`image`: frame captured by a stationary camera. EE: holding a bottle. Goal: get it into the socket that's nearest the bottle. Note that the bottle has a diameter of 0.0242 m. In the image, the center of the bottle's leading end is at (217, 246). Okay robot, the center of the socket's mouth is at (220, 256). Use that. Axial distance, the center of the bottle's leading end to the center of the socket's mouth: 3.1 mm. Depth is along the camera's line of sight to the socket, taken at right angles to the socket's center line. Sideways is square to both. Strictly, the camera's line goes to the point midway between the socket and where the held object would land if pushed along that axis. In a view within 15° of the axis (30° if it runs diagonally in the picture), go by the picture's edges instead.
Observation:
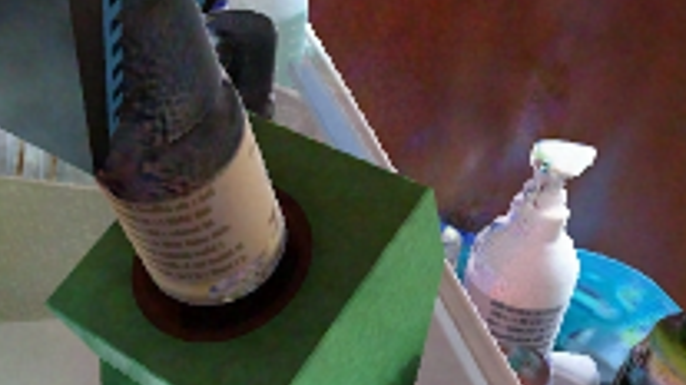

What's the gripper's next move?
Tilt the bottle's rear end 3.7° left and 3.0° farther from the camera, pivoting on its leading end. Then push it straight in.
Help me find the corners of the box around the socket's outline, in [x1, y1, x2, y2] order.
[143, 189, 300, 330]
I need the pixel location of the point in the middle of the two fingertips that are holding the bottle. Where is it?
(101, 47)
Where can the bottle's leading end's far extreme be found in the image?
(188, 198)
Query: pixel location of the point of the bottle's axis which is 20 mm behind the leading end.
(185, 177)
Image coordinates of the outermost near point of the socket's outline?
(256, 315)
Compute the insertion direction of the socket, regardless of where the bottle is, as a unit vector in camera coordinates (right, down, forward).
[0.23, 0.53, 0.82]
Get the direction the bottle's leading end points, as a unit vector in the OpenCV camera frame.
[0.15, 0.53, 0.84]
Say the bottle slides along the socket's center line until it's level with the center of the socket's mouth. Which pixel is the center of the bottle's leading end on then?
(223, 255)
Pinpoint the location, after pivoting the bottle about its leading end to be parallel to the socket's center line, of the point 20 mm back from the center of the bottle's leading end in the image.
(175, 177)
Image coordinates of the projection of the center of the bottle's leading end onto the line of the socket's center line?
(214, 246)
